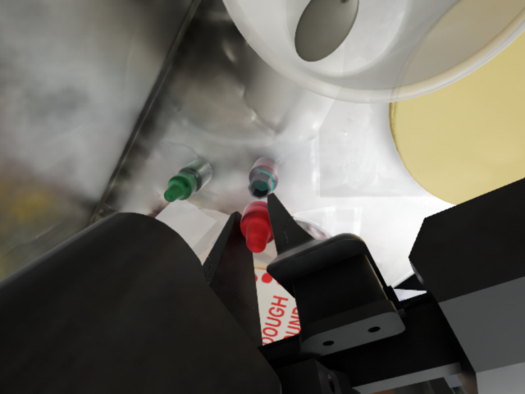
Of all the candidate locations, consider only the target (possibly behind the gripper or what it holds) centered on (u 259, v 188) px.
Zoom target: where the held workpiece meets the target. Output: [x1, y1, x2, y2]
[200, 160, 320, 280]
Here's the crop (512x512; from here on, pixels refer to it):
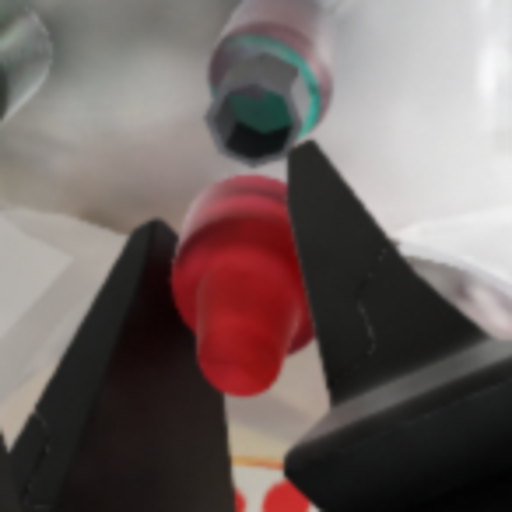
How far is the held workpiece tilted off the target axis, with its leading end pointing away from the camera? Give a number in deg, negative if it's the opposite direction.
2
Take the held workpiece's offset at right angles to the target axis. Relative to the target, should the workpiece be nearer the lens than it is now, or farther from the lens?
Nearer
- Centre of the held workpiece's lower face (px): (259, 240)
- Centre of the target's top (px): (253, 122)
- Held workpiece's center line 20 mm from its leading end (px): (242, 310)
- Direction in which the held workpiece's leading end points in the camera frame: [0.10, -0.36, 0.93]
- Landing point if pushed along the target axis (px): (290, 149)
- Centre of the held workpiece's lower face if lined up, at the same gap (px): (214, 208)
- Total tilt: 3°
